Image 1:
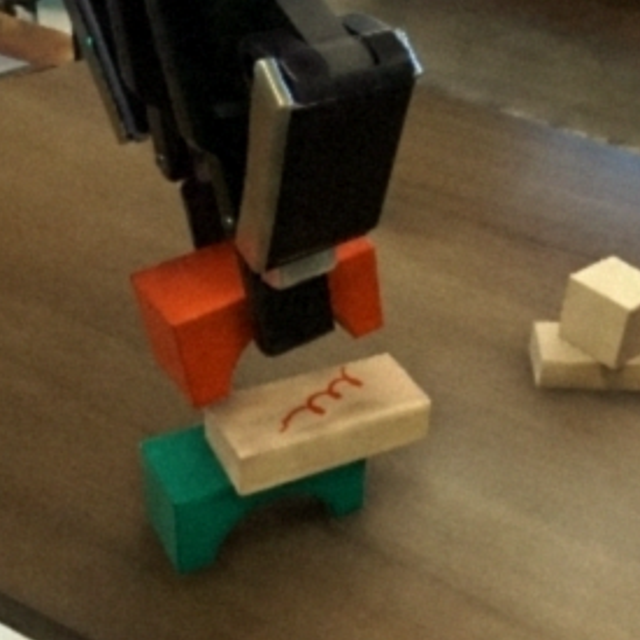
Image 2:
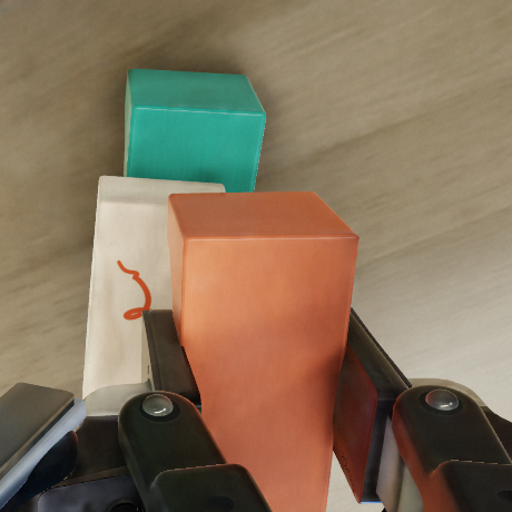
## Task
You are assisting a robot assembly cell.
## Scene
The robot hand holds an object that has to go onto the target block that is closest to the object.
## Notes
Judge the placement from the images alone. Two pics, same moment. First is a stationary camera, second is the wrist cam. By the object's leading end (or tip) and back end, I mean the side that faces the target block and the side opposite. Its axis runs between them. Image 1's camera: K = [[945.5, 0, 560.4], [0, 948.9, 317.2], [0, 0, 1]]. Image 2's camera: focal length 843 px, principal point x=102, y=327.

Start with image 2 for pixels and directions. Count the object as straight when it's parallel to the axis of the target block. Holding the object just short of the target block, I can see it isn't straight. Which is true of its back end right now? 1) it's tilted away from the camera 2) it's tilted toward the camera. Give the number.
2
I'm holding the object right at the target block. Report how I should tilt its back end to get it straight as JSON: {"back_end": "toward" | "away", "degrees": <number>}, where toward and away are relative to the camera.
{"back_end": "away", "degrees": 9}
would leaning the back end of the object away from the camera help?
yes
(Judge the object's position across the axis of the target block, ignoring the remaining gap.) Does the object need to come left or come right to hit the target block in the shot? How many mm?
Left, 18 mm
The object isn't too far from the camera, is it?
No, it isn't.
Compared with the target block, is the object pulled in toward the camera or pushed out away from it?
Pulled in
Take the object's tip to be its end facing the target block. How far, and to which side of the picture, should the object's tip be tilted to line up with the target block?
3° to the right
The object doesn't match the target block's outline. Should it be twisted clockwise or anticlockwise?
clockwise
